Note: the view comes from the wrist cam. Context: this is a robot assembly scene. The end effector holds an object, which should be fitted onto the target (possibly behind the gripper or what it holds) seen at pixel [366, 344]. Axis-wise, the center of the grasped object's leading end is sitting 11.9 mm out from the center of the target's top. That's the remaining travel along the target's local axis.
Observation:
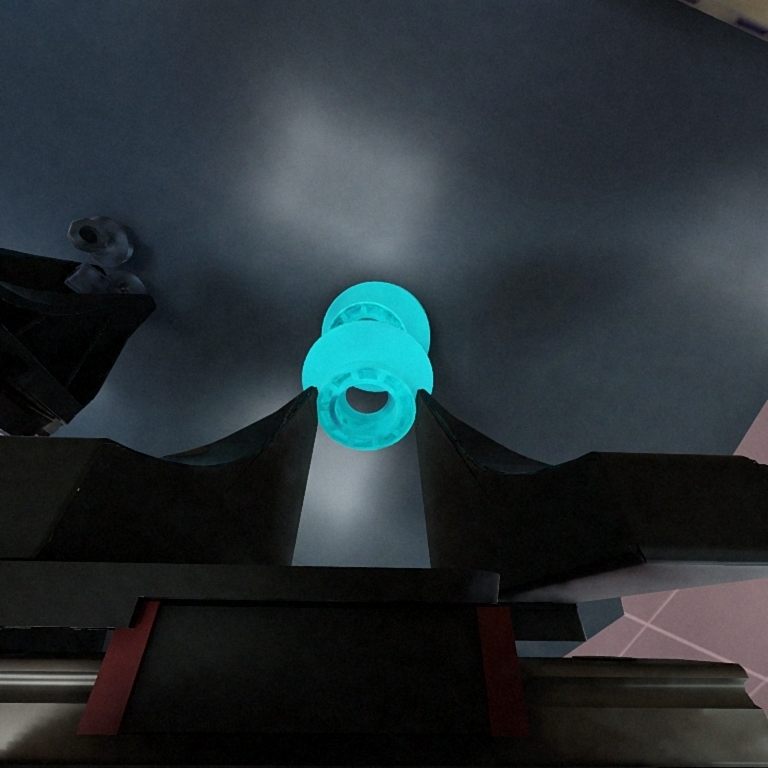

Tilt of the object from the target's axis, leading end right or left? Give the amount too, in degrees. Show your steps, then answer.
Leading end at (367, 382)
20 mm back along its center line: (366, 404)
If it were straight, that would be at (359, 393)
The difference has a component of 6.6 px right
At about 2.27 px/mm, that's 6.6 / 2.27 = 2.9 mm
Its rear end leans asin(2.9 / 20) = 8° that way, so its leading end points left
Answer: Left, 8°

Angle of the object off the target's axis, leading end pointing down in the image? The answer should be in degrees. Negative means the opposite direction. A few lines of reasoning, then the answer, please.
Leading end at (367, 382)
20 mm back along its center line: (366, 404)
If it were straight, that would be at (359, 393)
The difference has a component of 11.3 px down in the image
At about 2.22 px/mm, that's 11.3 / 2.22 = 5.1 mm
Its rear end leans asin(5.1 / 20) = 15° that way, so its leading end points up in the image
Answer: -15

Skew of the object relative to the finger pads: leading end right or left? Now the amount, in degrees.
0°

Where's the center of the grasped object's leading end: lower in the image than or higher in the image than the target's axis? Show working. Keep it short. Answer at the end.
Leading end at (367, 382), target at (366, 344)
Gap along the axis ≈ 11.9 mm
Pushed straight on, it lands at (372, 377)
Its miss has a component of 32.7 px down in the image
Scale that way ≈ 1.93 px/mm
Offset = 32.7 / 1.93 = 16.9 mm
Answer: Lower
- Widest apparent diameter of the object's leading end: 130 px
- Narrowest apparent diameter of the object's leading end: 114 px
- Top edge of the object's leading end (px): (366, 320)
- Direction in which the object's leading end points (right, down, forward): [-0.01, -0.48, 0.88]
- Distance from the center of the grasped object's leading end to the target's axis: 17.2 mm
